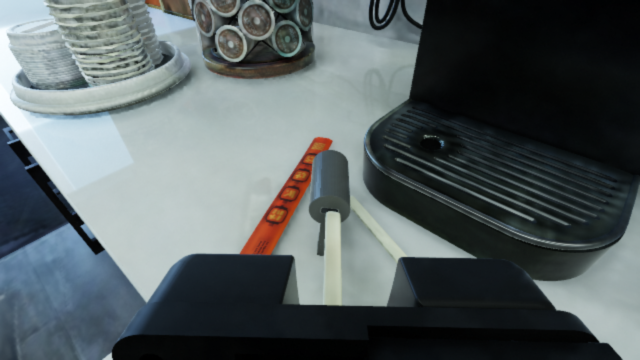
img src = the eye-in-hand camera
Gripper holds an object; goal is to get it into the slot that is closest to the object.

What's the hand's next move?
Tilt the object's back end 6° to the near side, pivoting on its leading end. Shift the object 2.3 mm left and 2.2 mm to the far side. Then slide it straight in.

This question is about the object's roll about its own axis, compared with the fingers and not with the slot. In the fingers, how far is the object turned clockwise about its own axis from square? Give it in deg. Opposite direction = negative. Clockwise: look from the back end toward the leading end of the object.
8

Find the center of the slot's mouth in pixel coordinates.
(329,211)

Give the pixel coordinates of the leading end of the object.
(333,212)

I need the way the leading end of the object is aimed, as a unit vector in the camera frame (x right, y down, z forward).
[0.03, -0.72, 0.69]

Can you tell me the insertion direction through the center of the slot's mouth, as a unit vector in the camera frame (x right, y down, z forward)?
[0.04, -0.65, 0.76]

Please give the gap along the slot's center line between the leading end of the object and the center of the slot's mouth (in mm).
3.3

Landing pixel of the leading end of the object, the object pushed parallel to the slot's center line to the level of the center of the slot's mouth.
(333,208)

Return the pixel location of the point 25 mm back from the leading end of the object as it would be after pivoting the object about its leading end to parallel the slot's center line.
(332,243)
